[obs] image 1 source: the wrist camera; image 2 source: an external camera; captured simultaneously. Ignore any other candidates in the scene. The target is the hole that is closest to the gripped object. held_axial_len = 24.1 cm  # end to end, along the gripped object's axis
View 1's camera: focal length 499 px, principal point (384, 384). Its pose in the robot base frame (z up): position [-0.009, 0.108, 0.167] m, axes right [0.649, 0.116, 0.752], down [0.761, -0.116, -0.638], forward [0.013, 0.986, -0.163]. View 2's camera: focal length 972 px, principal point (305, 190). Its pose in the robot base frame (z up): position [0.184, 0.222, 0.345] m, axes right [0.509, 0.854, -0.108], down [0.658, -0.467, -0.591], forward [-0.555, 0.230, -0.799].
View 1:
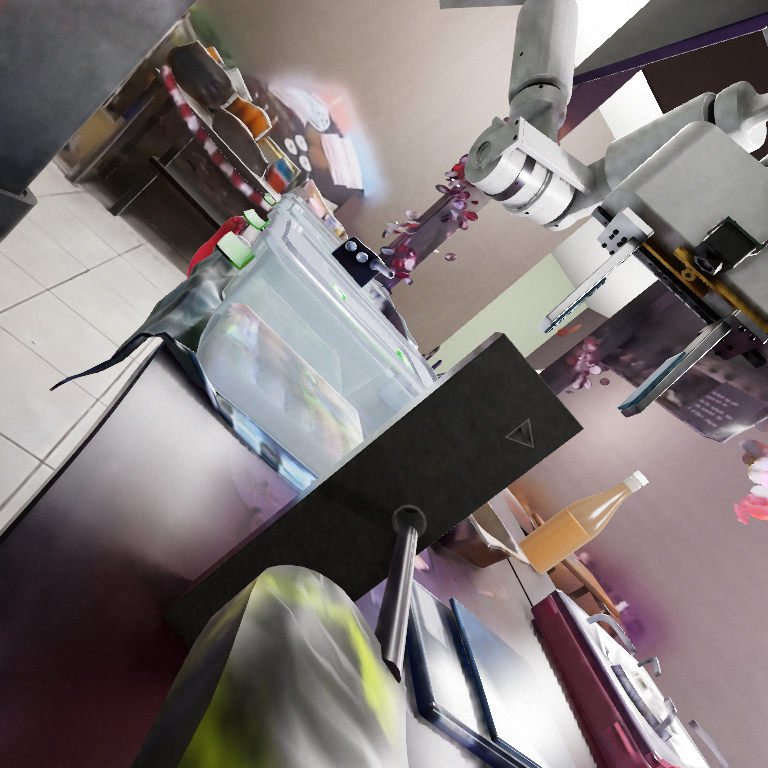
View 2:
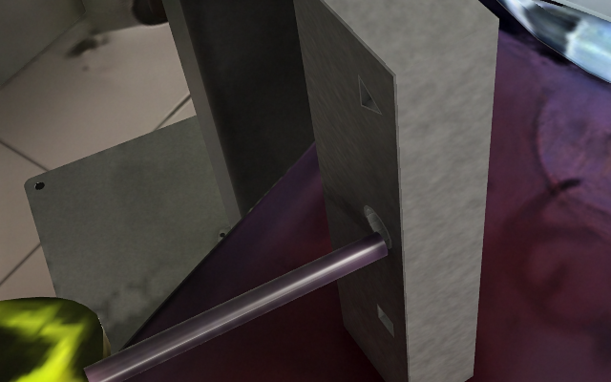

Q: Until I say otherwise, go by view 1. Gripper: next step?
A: Swing the gripped object's back end 4 deg away from the camera, pivoting on its leading end. Move the gripped object 4.9 mm toward the camera. Then push it straight in.
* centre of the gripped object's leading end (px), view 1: (407, 534)
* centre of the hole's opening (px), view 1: (409, 522)
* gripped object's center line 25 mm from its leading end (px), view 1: (404, 560)
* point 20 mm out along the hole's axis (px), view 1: (406, 544)
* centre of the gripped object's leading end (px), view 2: (381, 243)
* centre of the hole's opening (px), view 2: (377, 227)
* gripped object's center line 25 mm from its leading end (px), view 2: (307, 280)
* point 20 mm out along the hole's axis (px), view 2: (320, 260)
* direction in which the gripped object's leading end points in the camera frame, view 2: [0.87, -0.42, 0.26]
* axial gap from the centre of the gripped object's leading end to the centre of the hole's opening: 1.1 mm
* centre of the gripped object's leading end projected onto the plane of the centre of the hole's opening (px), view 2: (384, 241)
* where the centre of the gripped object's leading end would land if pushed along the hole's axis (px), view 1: (407, 533)
